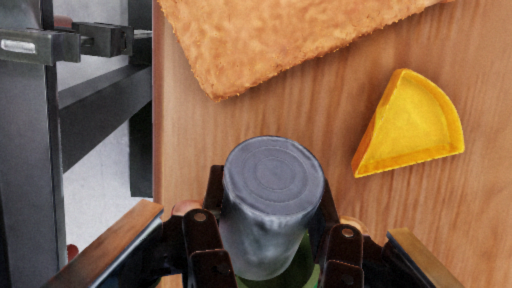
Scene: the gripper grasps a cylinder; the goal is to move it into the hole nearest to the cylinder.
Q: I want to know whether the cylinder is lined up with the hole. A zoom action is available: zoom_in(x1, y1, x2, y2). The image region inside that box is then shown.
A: zoom_in(120, 48, 360, 288)
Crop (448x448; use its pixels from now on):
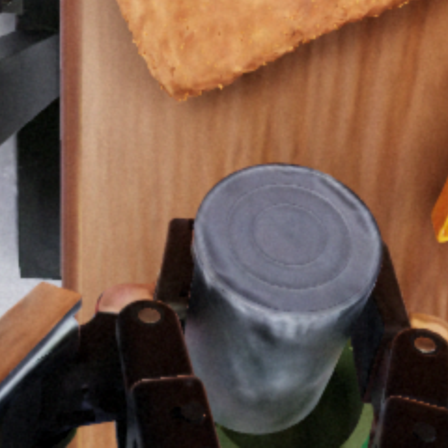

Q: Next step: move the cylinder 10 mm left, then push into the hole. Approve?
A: No. That move goes the wrong way. Move the cylinder 10 mm right. Then guide it straight in.
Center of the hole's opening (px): (284, 381)
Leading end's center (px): (253, 360)
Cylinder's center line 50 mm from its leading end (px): (281, 262)
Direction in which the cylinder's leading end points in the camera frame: [-0.13, 0.64, 0.75]
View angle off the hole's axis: 26°
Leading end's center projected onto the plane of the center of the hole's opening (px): (251, 367)
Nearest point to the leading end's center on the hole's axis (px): (287, 375)
